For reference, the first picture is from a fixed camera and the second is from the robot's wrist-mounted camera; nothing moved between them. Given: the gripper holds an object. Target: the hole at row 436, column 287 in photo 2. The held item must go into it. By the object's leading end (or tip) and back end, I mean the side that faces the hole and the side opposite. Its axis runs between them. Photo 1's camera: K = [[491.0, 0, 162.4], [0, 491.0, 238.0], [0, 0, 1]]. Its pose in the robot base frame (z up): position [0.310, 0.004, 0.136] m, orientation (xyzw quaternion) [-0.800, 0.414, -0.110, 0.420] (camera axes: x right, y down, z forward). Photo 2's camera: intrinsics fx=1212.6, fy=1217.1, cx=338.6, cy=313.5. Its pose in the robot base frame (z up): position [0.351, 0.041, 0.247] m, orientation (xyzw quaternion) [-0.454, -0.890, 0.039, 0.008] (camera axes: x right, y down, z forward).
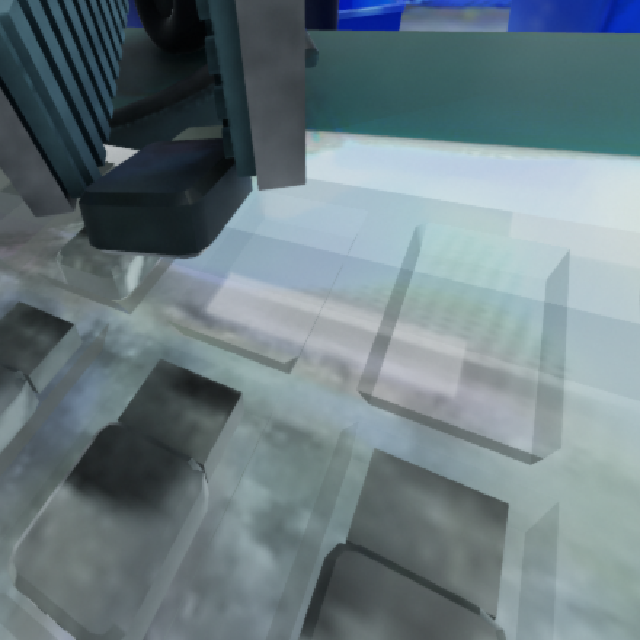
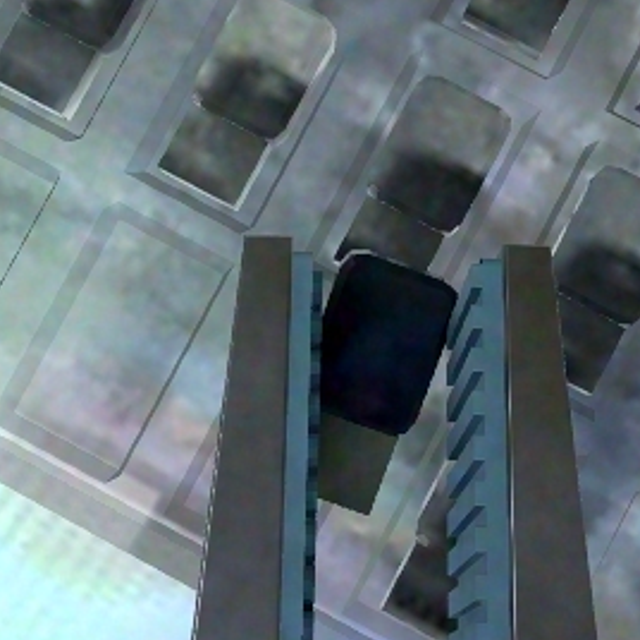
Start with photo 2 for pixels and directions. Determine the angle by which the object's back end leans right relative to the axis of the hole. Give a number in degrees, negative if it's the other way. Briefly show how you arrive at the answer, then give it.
Leading end at (362, 375)
10 mm back along its center line: (364, 392)
If it were straight, that would be at (361, 372)
The difference has a component of 2.5 px right
At about 8.9 px/mm, that's 2.5 / 8.9 = 0.3 mm
Its back end leans asin(0.3 / 10) = 2° that way, so its leading end points left
Answer: 2

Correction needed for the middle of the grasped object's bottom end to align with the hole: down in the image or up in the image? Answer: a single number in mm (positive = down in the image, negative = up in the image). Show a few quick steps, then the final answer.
Leading end at (362, 375), hole at (287, 436)
Gap along the axis ≈ 18.3 mm
Pushed straight in, it lands at (362, 378)
Its miss has a component of 57.7 px up in the image
Scale that way ≈ 7.43 px/mm
Offset = 57.7 / 7.43 = 7.8 mm
Answer: 7.8

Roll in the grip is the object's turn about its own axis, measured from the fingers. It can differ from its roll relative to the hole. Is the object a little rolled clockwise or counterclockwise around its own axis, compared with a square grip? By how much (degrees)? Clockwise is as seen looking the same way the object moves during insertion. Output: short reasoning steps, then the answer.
Across its leading end, its midline runs from (305, 355) to (418, 395)
Square in the fingers, that would run from (302, 373) to (421, 376)
So it's rolled about 18° clockwise
Answer: Clockwise, 18 degrees

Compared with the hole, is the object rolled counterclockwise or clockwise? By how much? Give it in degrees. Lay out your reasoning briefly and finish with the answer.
Across its leading end, its midline runs from (305, 355) to (418, 395)
Matched to the hole, that would run from (309, 347) to (414, 402)
So it's rolled about 8° counterclockwise
Answer: Counterclockwise, 8 degrees

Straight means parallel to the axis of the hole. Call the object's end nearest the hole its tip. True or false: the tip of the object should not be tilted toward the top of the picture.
True
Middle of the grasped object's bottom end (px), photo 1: (193, 203)
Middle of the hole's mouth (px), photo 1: (273, 261)
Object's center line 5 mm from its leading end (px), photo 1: (187, 165)
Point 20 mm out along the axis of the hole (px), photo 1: (269, 151)
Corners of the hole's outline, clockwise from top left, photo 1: (260, 191), (368, 211), (294, 366), (165, 319)
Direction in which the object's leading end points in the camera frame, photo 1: [0.18, 0.88, 0.43]
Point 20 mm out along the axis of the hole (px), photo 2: (276, 440)
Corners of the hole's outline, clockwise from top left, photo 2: (283, 290), (410, 357), (290, 585), (162, 515)
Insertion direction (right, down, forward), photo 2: [0.02, 0.08, 1.00]
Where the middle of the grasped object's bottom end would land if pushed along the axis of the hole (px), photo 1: (209, 302)
